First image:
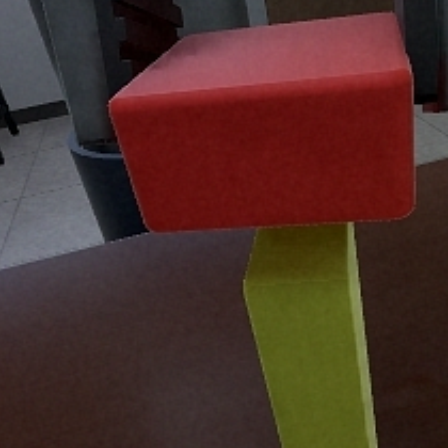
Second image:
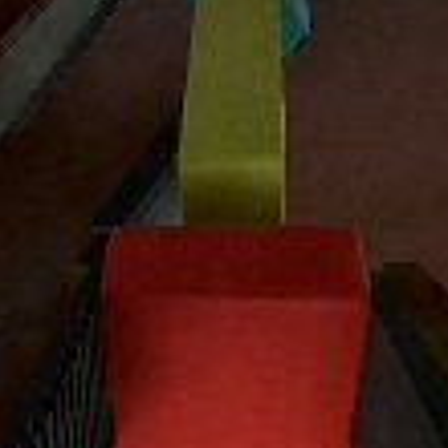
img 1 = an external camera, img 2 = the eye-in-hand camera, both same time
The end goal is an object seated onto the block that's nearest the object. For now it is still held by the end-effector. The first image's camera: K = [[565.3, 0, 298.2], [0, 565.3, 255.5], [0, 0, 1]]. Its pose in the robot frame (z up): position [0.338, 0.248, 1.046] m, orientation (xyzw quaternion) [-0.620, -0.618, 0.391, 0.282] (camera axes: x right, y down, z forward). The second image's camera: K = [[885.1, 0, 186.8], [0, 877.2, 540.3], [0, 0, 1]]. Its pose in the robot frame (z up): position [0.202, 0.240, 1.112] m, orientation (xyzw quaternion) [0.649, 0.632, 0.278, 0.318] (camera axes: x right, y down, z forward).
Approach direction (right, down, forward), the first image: [0.14, 0.83, 0.53]
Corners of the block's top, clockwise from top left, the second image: (175, 163), (287, 160), (279, 347), (186, 348)
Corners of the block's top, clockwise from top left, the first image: (266, 182), (348, 175), (349, 275), (239, 283)
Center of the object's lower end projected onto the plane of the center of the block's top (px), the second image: (232, 285)
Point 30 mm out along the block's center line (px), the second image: (229, 413)
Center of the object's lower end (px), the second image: (231, 326)
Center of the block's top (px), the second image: (232, 263)
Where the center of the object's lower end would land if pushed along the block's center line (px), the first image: (300, 234)
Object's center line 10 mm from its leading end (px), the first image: (278, 93)
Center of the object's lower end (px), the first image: (290, 171)
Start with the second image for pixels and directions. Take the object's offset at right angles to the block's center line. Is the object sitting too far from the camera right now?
Yes
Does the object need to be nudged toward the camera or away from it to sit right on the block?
Toward it
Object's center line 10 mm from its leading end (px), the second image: (231, 376)
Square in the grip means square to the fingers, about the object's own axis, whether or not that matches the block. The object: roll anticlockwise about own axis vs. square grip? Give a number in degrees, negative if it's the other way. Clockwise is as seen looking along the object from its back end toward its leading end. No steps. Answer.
-1
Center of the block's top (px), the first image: (301, 221)
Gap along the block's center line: 9.3 mm
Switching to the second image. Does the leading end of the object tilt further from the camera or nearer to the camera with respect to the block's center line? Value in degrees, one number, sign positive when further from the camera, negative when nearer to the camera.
0
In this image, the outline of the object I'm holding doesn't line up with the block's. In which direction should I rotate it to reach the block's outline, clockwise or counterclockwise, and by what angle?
Counterclockwise, 2°.
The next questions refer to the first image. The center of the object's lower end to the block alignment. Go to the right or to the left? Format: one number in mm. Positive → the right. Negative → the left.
0.5
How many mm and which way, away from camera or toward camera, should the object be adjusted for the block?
3.3 mm away from the camera.
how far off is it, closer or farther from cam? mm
closer, 3.3 mm
